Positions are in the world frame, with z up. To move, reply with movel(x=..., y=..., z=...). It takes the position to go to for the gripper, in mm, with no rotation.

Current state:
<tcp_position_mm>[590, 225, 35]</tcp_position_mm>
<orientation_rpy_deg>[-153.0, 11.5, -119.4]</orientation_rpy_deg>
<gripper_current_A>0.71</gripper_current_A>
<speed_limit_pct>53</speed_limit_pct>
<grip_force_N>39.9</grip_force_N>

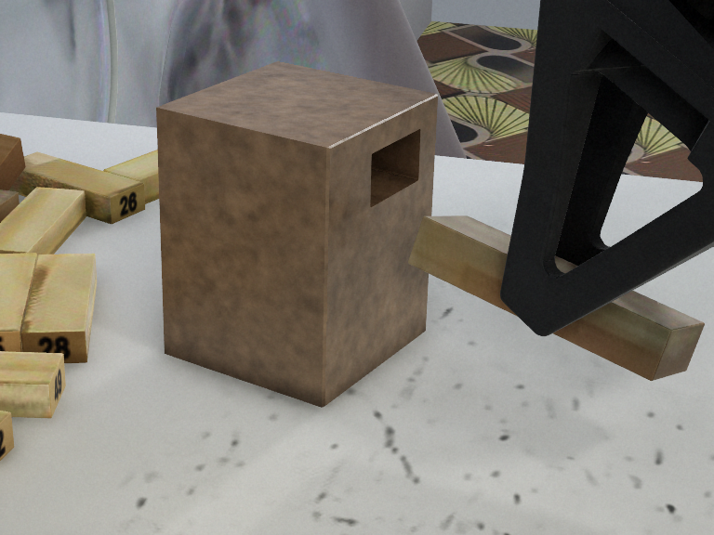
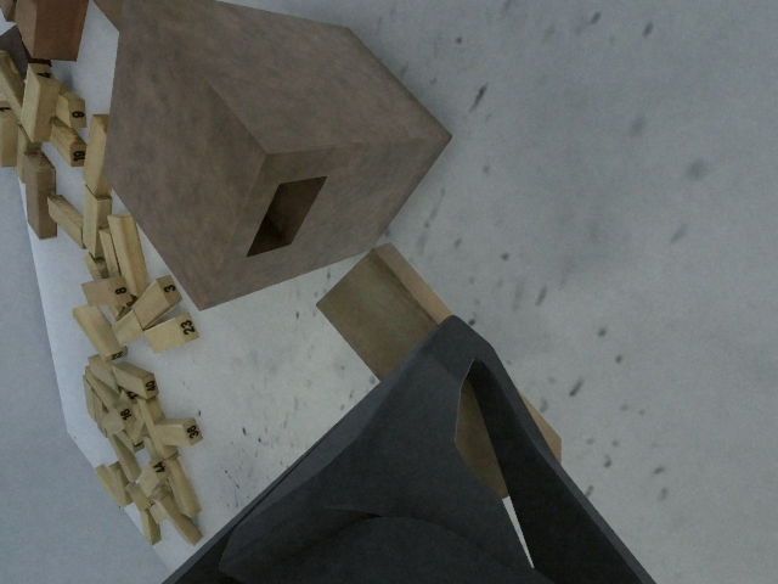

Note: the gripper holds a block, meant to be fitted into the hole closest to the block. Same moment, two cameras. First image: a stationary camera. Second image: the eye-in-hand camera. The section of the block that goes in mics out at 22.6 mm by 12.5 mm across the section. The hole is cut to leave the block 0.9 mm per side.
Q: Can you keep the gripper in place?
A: movel(x=590, y=225, z=35)
